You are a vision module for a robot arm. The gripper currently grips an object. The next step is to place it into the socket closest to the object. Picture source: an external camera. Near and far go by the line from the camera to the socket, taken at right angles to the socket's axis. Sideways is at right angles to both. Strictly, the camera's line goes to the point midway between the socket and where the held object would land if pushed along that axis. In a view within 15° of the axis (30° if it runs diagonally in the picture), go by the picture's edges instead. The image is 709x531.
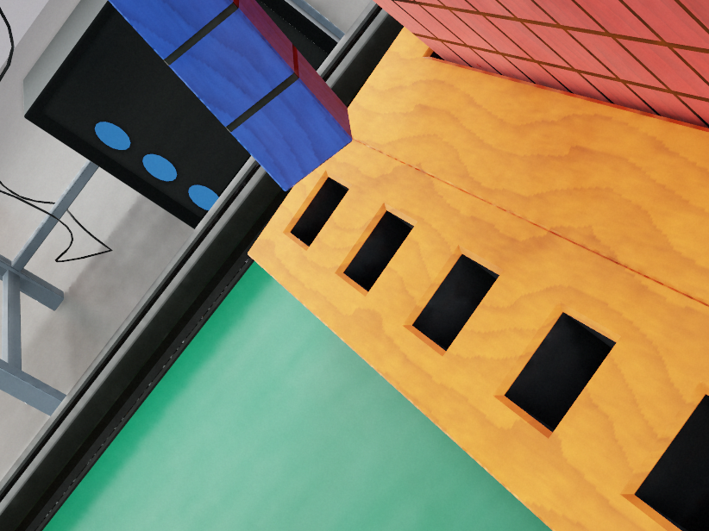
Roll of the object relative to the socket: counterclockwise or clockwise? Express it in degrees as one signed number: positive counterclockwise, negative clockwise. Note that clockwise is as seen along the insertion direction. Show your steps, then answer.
Across its leading end, its midline runs from [284, 174] to [350, 124]
Matched to the socket, that would run from [287, 179] to [347, 120]
So it's rolled about 21° clockwise
=> -21
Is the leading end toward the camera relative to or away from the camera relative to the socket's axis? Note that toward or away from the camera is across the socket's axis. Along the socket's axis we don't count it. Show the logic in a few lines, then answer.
Leading end at [317, 149], socket at [451, 298]
Gap along the axis ≈ 32.8 mm
Pushed straight in, it lands at [458, 253]
Its miss has a component of 20.9 px away from the camera
Scale that way ≈ 2.83 px/mm
Offset = 20.9 / 2.83 = 7.4 mm
=> Away
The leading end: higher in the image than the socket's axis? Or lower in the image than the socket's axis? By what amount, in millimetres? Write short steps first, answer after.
Leading end at [317, 149], socket at [451, 298]
Gap along the axis ≈ 32.8 mm
Pushed straight in, it lands at [458, 253]
Its miss has a component of 41.1 px up in the image
Scale that way ≈ 5.76 px/mm
Offset = 41.1 / 5.76 = 7.1 mm
=> Higher, 7.1 mm
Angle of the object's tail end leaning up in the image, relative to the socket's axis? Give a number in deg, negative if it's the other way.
11
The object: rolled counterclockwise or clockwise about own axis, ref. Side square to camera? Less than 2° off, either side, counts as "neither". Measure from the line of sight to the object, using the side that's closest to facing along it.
Clockwise
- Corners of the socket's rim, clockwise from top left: [458, 247], [500, 271], [443, 352], [405, 323]
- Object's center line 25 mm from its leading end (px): [215, 34]
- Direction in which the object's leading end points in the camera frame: [0.61, 0.65, 0.45]
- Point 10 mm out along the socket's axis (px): [408, 268]
